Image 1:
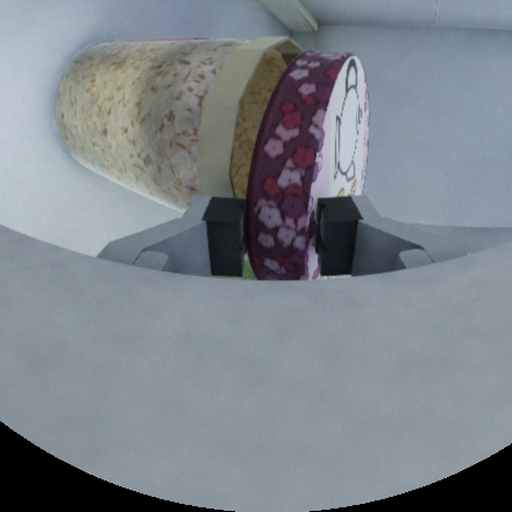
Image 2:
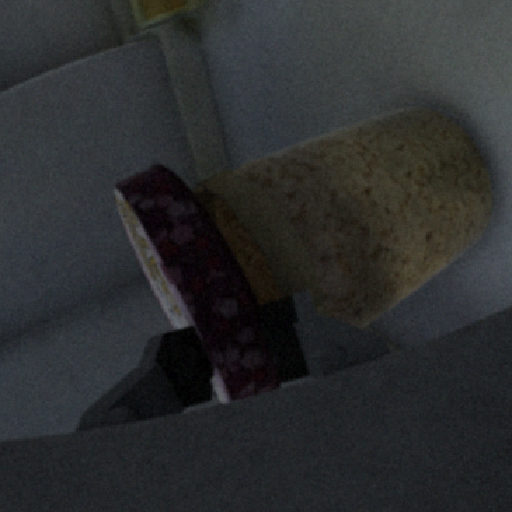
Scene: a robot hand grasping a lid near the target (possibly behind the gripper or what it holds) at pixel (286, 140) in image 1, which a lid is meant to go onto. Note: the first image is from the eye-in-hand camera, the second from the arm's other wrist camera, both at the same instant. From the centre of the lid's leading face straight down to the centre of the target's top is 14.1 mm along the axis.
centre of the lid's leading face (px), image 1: (306, 172)
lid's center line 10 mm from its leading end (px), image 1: (329, 175)
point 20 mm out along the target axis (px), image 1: (328, 145)
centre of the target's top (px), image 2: (236, 282)
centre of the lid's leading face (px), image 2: (208, 283)
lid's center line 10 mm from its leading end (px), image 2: (186, 294)
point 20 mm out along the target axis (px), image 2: (196, 303)
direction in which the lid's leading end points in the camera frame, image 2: [0.86, -0.45, 0.26]
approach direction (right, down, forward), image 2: [0.86, -0.43, 0.26]
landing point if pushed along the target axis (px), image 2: (238, 267)
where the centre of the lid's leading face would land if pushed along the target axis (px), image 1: (276, 167)
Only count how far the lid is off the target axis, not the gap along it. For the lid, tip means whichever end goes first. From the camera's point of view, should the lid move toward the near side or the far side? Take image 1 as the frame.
Toward the far side.
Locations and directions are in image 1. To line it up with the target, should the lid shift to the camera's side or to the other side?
the other side
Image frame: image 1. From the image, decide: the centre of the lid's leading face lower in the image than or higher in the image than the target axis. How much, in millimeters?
13.0 mm lower
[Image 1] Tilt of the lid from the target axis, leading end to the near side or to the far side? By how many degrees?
0.7° to the far side
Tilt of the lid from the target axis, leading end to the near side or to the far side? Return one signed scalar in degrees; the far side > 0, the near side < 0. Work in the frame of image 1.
0.7
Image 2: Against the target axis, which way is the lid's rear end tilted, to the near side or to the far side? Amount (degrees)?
0.2° to the near side
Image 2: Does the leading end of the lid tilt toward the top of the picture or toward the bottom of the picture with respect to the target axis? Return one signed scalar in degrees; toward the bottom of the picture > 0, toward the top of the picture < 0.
-0.8
